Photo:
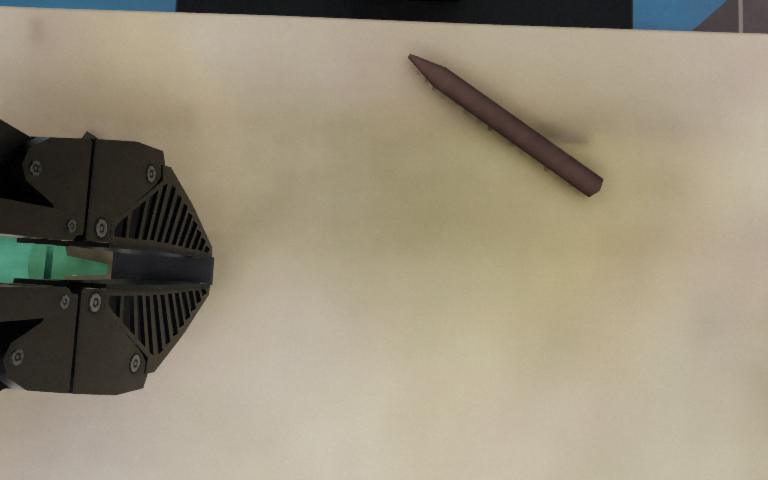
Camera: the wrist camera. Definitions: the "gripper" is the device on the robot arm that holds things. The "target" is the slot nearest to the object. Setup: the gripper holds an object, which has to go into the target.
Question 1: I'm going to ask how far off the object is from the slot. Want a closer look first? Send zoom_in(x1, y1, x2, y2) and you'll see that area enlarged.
zoom_in(10, 130, 240, 360)
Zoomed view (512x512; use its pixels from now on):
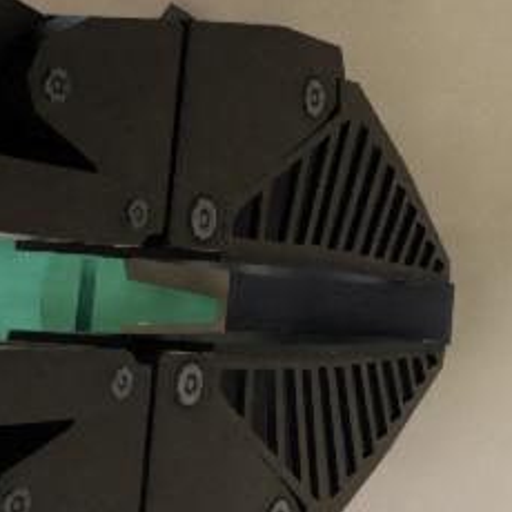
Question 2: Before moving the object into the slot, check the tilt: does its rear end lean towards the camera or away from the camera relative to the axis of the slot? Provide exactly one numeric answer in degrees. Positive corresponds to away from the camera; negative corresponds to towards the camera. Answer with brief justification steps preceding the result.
If it were straight, the object would be seen about 65° from end-on
It's seen about 59° from end-on
Its rear end leans 65 - 59 = 6° towards the camera, so its leading end points away from the camera
Final answer: -6
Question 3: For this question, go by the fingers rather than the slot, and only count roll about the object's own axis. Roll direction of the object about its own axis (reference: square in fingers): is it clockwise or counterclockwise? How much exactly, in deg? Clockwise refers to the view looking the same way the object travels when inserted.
Counterclockwise, 1 degree
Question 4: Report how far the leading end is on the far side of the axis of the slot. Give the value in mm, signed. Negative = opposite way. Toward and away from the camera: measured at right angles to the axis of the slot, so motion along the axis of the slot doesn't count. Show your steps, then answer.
Leading end at (229, 301), slot at (86, 298)
Gap along the axis ≈ 23.7 mm
Pushed straight in, it lands at (84, 293)
Its miss has a component of 1.7 px towards the camera
Scale that way ≈ 3.56 px/mm
Offset = 1.7 / 3.56 = 0.5 mm
Final answer: -0.5
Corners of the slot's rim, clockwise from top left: (82, 257), (97, 260), (89, 337), (73, 336)
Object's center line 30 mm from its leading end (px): (404, 311)
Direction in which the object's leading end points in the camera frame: [-0.99, -0.05, 0.11]
